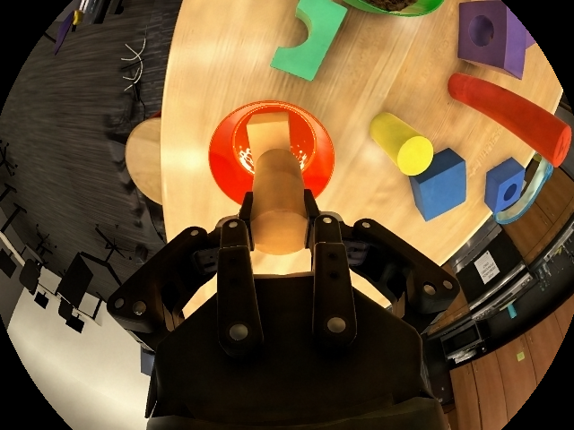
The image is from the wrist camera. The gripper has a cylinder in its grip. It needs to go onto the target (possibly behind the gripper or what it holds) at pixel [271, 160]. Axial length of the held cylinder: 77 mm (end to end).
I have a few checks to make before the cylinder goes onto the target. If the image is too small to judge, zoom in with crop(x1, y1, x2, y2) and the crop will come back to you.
crop(170, 90, 370, 290)
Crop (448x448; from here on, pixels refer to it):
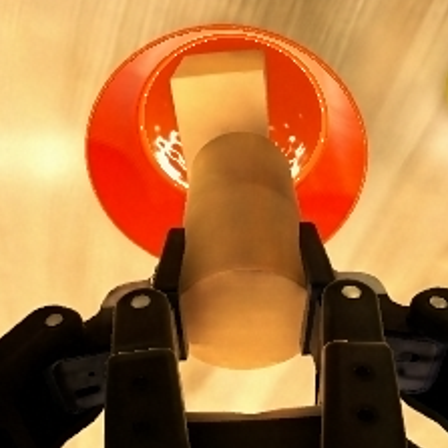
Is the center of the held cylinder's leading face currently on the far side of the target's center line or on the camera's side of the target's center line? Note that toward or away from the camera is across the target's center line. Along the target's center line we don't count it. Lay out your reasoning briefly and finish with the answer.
Leading end at [241, 176], target at [226, 158]
Gap along the axis ≈ 23.7 mm
Pushed straight on, it lands at [243, 149]
Its miss has a component of 11.2 px towards the camera
Scale that way ≈ 2.08 px/mm
Offset = 11.2 / 2.08 = 5.4 mm
=> camera's side
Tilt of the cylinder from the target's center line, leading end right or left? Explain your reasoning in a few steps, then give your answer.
Leading end at [241, 176]
50 mm back along its center line: [244, 259]
If it were straight, that would be at [233, 259]
The difference has a component of 11.2 px right
At about 3.41 px/mm, that's 11.2 / 3.41 = 3.3 mm
Its back end leans asin(3.3 / 50) = 4° that way, so its leading end points left
=> left
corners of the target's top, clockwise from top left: [169, 79], [263, 70], [275, 228], [196, 232]
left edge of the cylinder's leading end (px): [190, 172]
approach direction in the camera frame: [0.01, -0.66, 0.75]
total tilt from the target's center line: 4°
